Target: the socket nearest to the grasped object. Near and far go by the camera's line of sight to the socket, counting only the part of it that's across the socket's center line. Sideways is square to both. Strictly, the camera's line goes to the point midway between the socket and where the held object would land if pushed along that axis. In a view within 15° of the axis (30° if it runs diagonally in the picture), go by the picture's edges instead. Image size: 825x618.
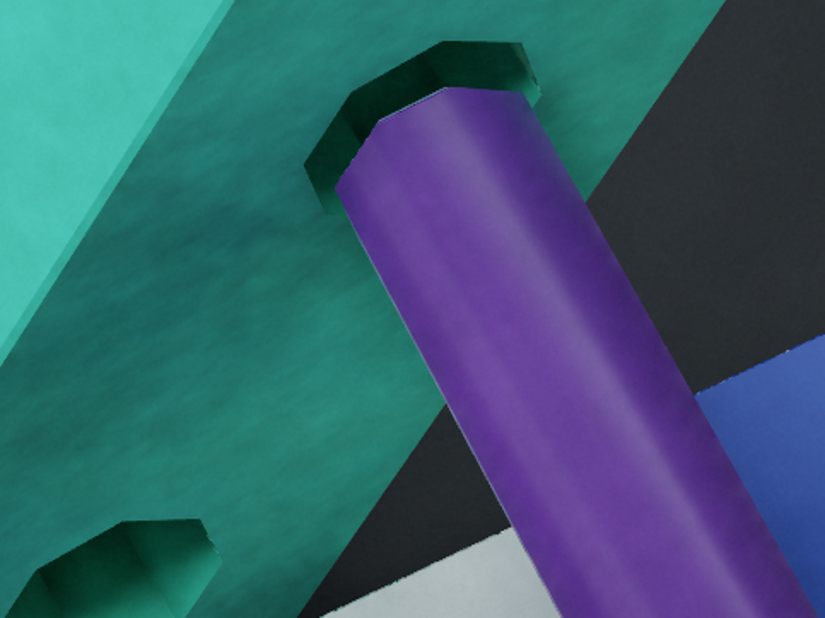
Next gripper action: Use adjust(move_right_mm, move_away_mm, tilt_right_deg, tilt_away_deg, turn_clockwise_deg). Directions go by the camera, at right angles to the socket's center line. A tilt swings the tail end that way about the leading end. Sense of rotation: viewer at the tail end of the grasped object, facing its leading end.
adjust(0.3, 0.2, 3, 3, 0)
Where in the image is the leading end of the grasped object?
(431, 150)
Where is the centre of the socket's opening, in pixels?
(423, 129)
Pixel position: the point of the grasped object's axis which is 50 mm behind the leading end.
(673, 591)
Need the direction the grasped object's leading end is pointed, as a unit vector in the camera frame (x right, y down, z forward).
[-0.36, -0.70, 0.61]
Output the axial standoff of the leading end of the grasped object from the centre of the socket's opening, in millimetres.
2 mm
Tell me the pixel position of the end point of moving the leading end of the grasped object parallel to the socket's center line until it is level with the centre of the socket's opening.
(419, 130)
